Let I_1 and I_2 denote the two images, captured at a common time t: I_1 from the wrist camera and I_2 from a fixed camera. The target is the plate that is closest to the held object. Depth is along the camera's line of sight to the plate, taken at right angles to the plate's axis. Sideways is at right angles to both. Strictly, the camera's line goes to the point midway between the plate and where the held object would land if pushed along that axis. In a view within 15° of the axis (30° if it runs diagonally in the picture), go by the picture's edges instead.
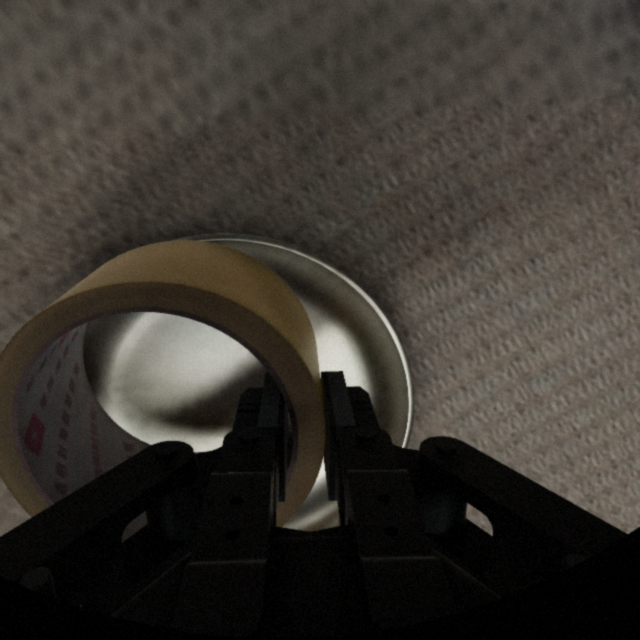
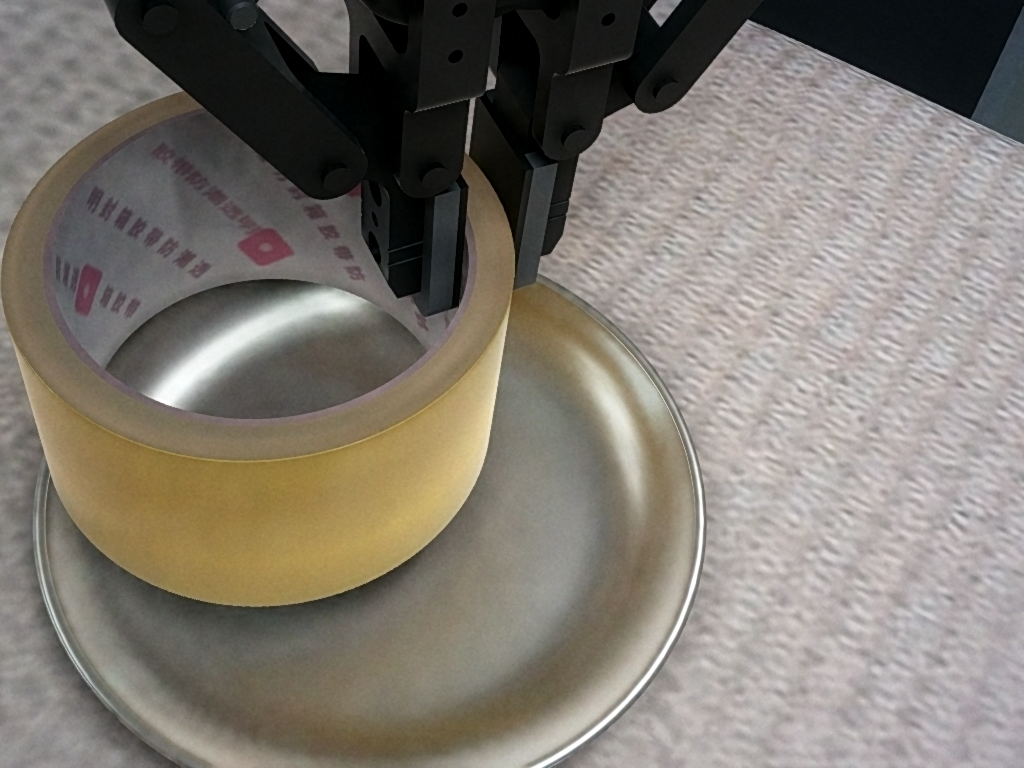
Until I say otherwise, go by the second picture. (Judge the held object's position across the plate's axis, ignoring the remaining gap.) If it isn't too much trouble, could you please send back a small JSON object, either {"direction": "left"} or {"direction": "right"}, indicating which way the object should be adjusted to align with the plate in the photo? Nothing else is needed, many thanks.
{"direction": "right"}
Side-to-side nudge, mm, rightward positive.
21 mm
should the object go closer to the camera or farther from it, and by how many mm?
closer to the camera, 17 mm
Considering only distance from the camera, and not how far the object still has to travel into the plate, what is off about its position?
It is too far from the camera
